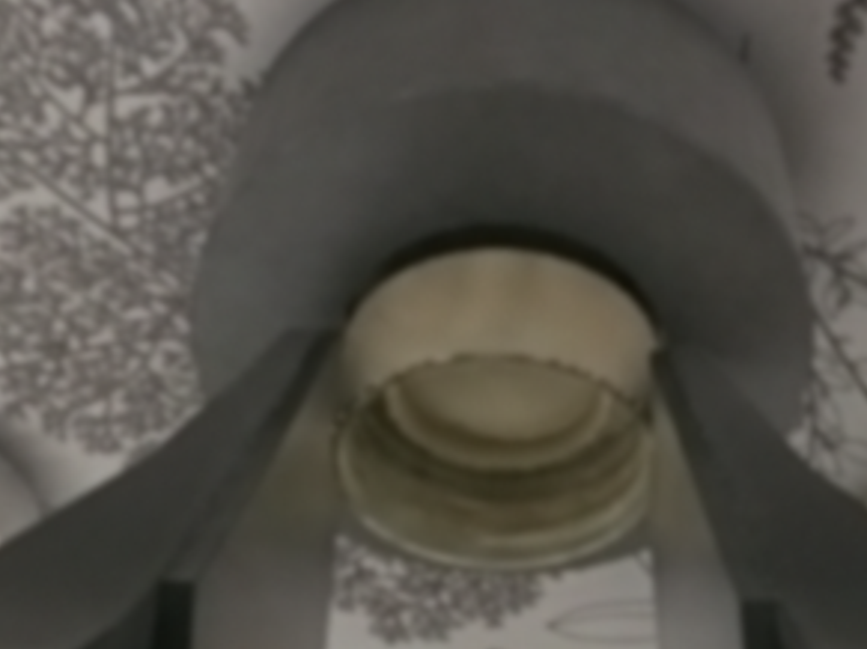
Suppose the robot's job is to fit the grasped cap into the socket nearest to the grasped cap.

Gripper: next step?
Swing the grasped cap's back end 8.3° towards the camera, pivoting on its leading end. Move the grasped cap 3.0 mm away from the camera. Then slide it straight in.

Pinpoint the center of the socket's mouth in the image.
[500, 360]

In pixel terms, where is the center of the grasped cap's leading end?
[500, 363]

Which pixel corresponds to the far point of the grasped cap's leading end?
[495, 463]

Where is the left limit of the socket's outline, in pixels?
[336, 351]

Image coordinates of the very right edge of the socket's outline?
[665, 368]

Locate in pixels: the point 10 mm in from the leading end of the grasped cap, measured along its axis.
[497, 442]

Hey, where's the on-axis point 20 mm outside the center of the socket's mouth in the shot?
[493, 499]

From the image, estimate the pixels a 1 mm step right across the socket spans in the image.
10.1

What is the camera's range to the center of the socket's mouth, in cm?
16.2 cm

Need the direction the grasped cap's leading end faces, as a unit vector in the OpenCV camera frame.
[0.03, -0.64, 0.76]

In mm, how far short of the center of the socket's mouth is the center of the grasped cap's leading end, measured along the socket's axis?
4.2 mm

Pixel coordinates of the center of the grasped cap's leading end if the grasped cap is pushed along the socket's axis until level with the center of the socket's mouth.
[502, 336]

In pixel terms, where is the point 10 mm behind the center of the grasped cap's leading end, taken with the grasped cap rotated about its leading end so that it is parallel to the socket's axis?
[497, 431]

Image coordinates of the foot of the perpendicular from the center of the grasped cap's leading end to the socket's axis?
[499, 387]
